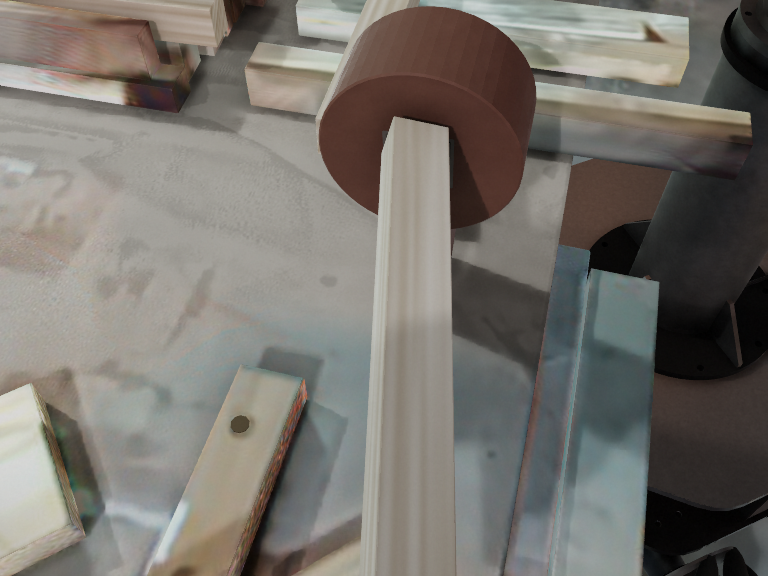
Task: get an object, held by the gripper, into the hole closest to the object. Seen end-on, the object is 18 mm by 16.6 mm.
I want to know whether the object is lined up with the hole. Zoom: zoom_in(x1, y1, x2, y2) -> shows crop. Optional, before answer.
zoom_in(250, 30, 540, 320)
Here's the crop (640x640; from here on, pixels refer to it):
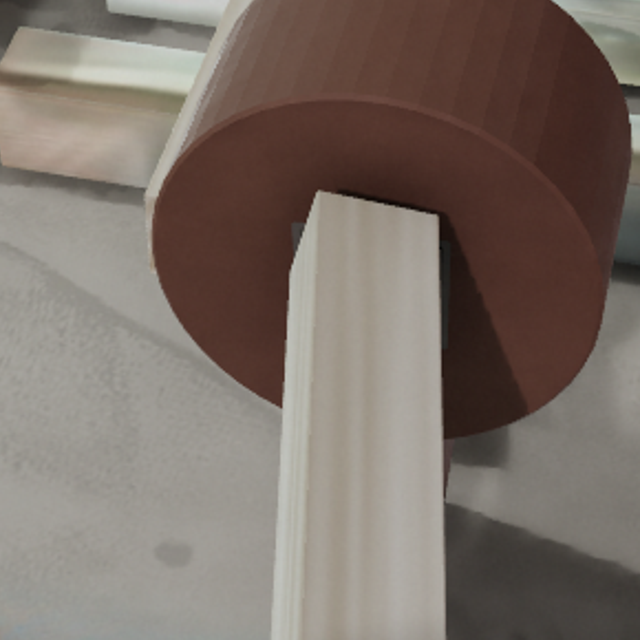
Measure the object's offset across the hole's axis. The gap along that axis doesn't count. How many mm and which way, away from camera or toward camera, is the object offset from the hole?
14 mm toward the camera.
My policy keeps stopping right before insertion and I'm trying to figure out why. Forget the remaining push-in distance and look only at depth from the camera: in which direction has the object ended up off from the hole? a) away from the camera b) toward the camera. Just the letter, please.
b
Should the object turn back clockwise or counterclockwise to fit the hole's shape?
counterclockwise
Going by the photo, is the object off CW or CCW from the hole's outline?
It's off 16.7° CW.
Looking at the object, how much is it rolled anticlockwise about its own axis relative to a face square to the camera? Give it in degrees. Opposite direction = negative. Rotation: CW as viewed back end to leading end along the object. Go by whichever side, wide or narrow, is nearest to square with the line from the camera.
-14.7
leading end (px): (363, 243)
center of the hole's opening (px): (371, 287)
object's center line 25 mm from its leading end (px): (360, 372)
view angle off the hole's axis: 44.9°
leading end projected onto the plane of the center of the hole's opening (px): (372, 213)
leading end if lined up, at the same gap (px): (362, 316)
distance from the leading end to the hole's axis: 15 mm
